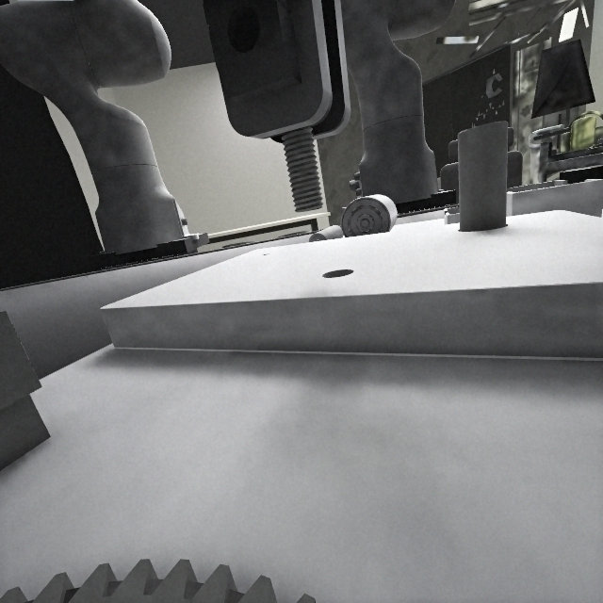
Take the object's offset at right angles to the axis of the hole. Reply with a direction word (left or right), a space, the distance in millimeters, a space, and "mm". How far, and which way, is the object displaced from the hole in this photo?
left 5.0 mm

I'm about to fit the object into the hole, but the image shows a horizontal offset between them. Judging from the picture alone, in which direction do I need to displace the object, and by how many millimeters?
Right, 5.0 mm.

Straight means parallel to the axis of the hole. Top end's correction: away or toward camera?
away

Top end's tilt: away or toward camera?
toward
